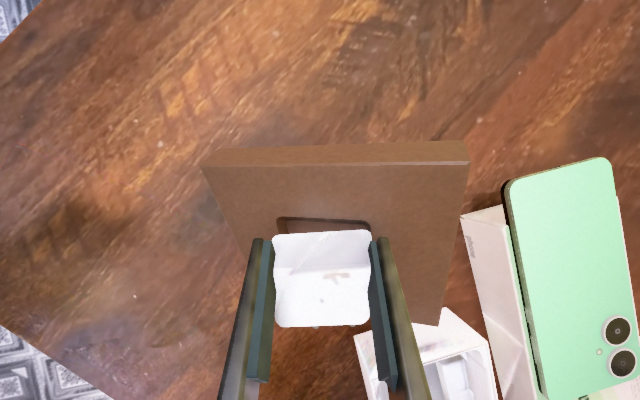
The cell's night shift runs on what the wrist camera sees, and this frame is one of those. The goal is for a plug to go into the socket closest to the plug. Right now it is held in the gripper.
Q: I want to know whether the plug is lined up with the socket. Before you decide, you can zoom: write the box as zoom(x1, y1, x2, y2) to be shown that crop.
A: zoom(210, 150, 410, 350)
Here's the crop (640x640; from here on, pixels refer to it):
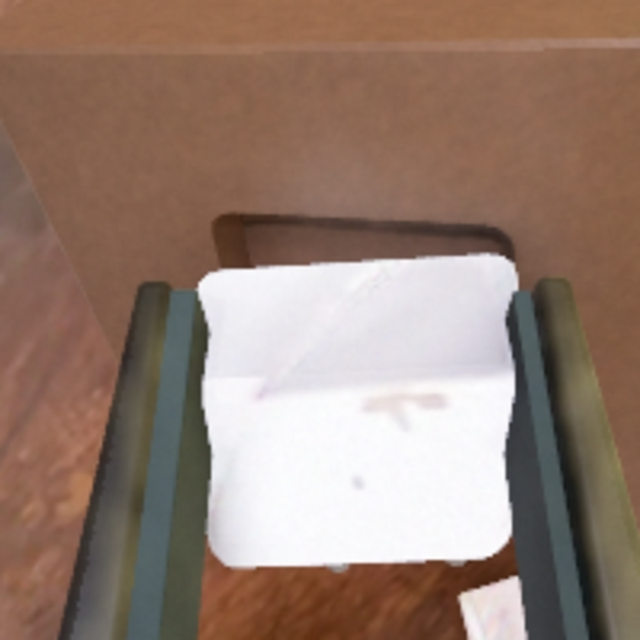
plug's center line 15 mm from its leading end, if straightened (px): (330, 439)
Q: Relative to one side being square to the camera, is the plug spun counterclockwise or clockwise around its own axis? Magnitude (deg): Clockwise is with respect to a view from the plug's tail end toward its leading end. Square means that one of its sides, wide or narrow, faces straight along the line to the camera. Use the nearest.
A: 5.3 deg counterclockwise
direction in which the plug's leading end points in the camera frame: [0.01, -0.61, 0.79]
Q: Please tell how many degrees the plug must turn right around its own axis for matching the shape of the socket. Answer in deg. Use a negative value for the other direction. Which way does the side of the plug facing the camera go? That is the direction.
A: -3.9
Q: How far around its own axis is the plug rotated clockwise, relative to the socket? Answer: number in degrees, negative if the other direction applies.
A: 3.9
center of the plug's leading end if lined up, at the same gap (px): (352, 365)
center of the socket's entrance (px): (364, 326)
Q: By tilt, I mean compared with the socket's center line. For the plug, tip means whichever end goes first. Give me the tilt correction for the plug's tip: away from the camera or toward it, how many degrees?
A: Toward the camera, 3.4°
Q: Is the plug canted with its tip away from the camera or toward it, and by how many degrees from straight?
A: Tip away from the camera, 3.4°
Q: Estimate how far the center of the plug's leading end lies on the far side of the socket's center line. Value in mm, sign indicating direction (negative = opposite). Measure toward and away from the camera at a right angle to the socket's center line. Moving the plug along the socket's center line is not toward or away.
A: -2.7
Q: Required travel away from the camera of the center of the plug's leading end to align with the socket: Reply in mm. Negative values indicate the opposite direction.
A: 2.7
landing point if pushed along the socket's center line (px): (369, 315)
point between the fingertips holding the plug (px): (354, 326)
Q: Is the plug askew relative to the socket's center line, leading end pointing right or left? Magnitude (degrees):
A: 13.5 deg left
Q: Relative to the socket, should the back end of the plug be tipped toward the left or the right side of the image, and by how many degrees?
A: Toward the left side, 13.5 degrees
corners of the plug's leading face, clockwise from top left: (181, 265), (508, 245), (503, 430), (235, 443)
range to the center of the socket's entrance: 14.0 cm
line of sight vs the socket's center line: 50.8 deg
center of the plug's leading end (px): (356, 355)
